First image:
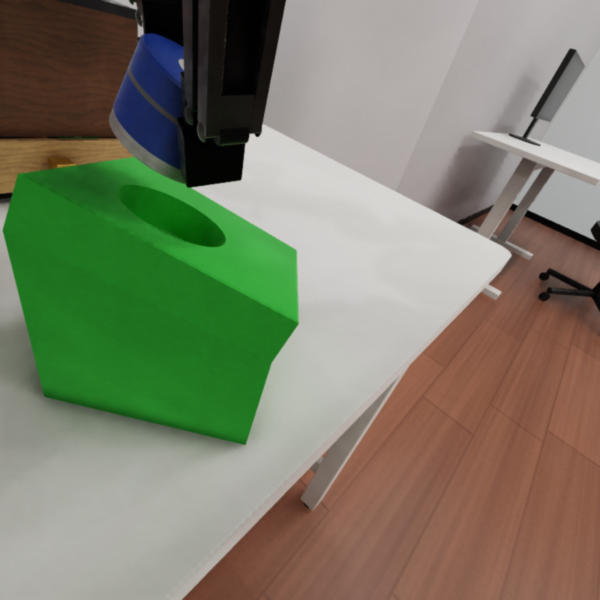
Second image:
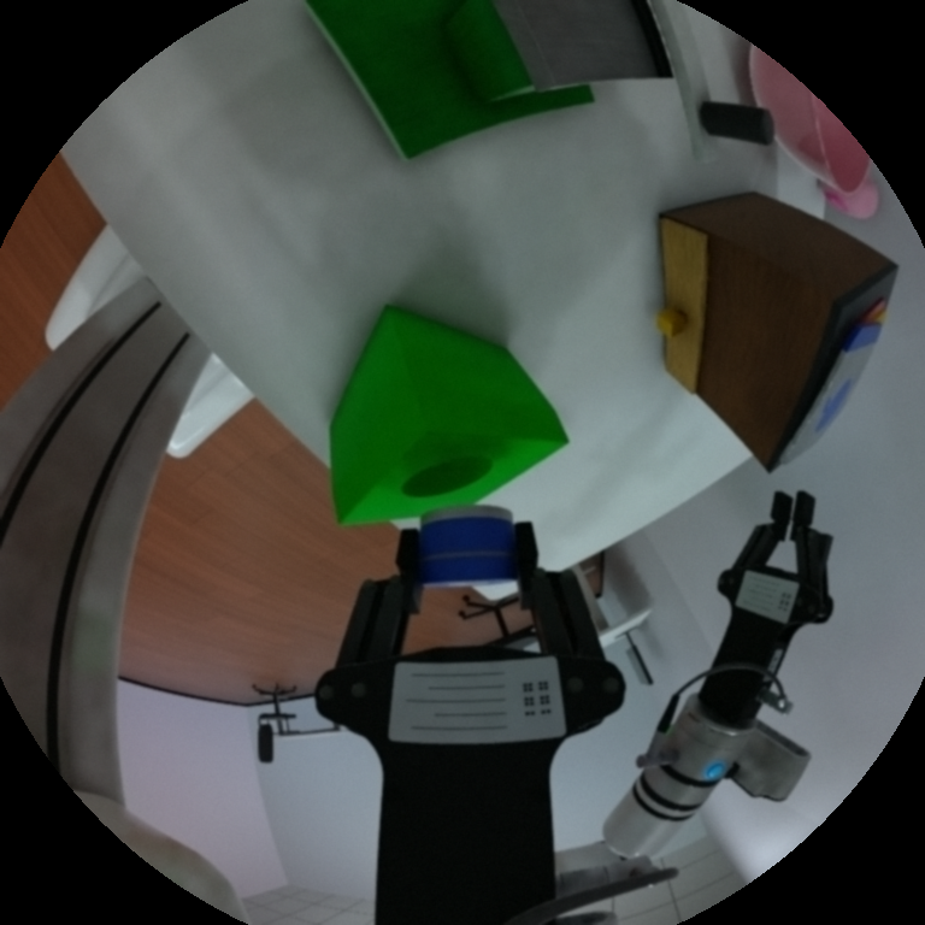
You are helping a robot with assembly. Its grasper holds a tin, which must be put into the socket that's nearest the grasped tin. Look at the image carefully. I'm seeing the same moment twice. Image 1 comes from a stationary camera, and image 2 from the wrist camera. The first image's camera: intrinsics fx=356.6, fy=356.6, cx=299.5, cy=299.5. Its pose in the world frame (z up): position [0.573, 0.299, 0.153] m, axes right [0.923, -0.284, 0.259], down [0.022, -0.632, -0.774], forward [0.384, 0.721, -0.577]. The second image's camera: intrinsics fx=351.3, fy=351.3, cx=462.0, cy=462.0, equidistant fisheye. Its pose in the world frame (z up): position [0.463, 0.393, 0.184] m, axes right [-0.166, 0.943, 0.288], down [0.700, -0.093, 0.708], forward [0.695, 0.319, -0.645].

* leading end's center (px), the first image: (166, 148)
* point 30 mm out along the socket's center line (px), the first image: (208, 145)
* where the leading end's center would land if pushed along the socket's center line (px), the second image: (450, 468)
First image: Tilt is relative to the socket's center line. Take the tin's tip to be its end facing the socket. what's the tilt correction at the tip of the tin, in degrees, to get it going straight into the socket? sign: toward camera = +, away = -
+14°
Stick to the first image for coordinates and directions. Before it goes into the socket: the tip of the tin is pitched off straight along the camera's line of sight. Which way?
Away from the lens
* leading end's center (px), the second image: (466, 517)
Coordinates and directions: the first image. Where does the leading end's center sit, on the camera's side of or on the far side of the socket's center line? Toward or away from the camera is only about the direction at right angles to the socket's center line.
camera's side
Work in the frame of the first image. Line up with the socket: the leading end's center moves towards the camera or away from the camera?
away
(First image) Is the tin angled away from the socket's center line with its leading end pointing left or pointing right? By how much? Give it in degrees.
left, 4°
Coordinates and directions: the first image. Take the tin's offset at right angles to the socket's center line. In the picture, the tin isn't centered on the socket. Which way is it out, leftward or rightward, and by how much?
Leftward, 12.3 mm
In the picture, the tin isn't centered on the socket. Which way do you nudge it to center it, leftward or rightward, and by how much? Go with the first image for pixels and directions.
Rightward, 12.3 mm
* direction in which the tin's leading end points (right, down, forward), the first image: [-0.62, 0.59, 0.51]
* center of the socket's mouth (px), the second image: (447, 478)
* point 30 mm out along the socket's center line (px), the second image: (467, 541)
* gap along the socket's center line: 0.0223 m
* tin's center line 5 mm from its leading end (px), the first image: (172, 136)
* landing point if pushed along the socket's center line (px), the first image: (142, 203)
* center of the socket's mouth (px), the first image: (175, 215)
